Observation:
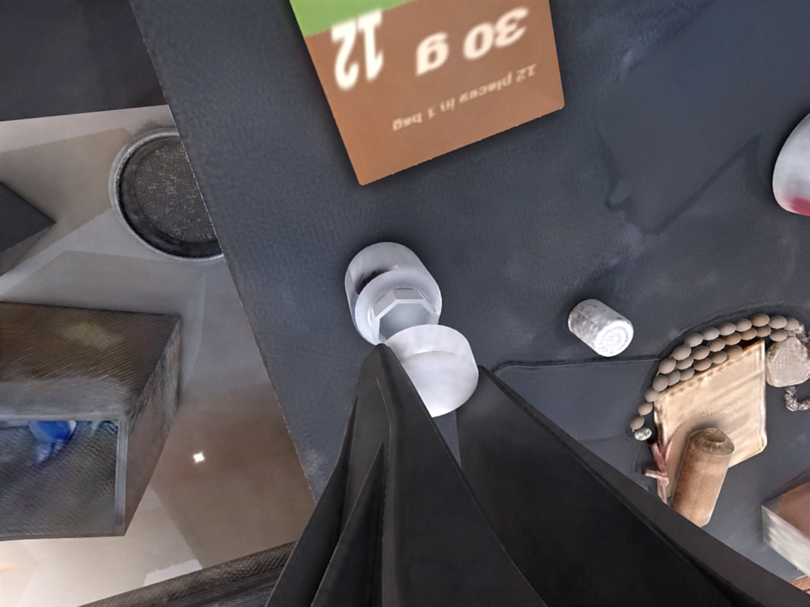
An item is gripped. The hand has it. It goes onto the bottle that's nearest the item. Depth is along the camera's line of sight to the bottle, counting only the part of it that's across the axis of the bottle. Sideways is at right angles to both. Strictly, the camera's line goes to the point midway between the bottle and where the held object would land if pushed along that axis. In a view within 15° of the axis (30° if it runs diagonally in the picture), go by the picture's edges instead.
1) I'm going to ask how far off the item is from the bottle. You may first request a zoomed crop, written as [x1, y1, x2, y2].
[330, 270, 520, 460]
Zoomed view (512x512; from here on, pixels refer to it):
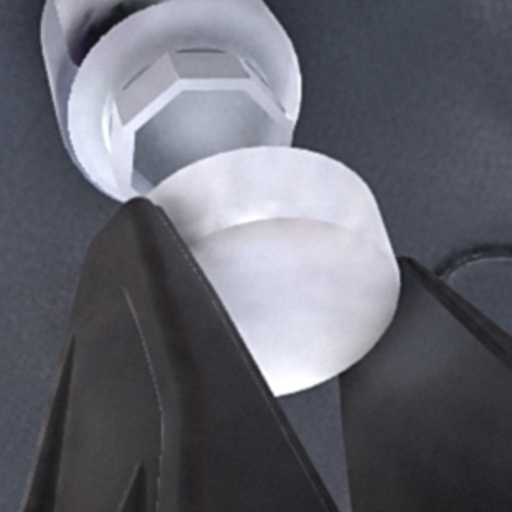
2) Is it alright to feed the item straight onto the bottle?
Not yet. Swing the item's rear end 9° right and 10° towards the camera, pivoting on its leading end. Then slide it straight on.
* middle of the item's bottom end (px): (248,235)
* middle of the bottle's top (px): (207,157)
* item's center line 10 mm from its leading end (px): (264,309)
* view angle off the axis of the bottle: 32°
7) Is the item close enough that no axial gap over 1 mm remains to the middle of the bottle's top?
no
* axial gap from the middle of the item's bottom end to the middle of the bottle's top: 18.5 mm
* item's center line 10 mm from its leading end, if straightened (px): (274,291)
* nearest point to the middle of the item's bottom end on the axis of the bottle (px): (246,243)
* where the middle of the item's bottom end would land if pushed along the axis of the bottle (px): (208,150)
